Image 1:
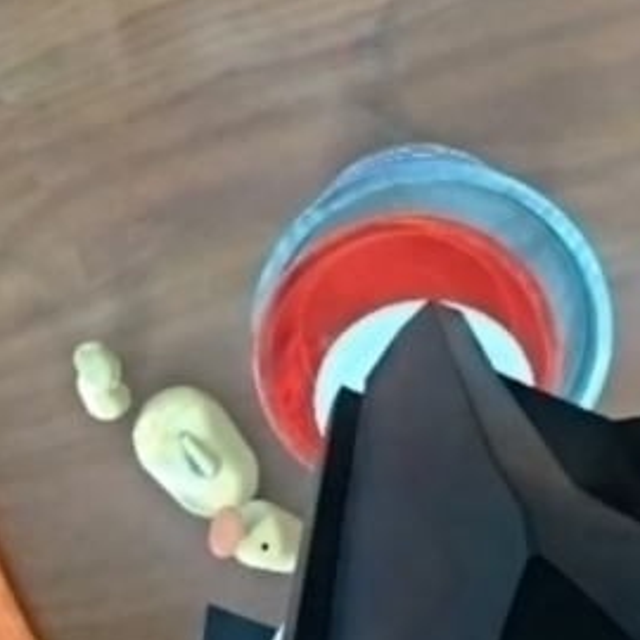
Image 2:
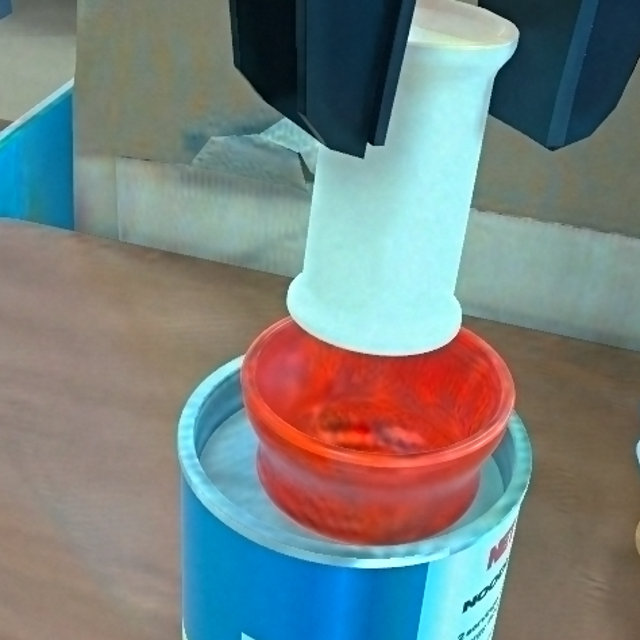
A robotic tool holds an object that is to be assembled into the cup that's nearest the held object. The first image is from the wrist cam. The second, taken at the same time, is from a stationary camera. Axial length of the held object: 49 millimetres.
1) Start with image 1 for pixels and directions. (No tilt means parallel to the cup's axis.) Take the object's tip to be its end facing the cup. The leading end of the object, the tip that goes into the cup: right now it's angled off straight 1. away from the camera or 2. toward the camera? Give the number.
2
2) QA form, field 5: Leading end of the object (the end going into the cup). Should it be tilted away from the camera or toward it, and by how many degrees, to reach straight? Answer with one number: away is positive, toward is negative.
5°
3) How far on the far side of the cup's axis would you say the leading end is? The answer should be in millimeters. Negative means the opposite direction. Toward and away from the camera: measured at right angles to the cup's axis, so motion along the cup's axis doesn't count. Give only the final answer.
-0.6
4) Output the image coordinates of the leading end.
[425, 399]
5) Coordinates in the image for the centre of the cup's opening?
[408, 372]
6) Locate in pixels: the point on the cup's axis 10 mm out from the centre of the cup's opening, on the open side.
[410, 399]
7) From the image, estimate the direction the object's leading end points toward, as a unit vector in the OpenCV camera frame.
[-0.08, -0.27, 0.96]
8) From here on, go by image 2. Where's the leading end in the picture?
[373, 313]
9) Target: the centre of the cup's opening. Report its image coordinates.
[378, 373]
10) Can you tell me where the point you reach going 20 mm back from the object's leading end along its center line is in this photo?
[390, 202]
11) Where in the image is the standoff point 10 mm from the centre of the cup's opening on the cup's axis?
[383, 324]
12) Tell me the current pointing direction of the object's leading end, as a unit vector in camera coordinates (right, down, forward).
[-0.11, 0.85, 0.52]
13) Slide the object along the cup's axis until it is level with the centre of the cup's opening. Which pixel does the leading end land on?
[367, 371]
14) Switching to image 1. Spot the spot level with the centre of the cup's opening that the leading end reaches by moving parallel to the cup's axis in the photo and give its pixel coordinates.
[421, 367]
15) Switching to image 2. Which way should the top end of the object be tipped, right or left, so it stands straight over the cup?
It should be tipped left.
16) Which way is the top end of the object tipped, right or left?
It's tipped right.
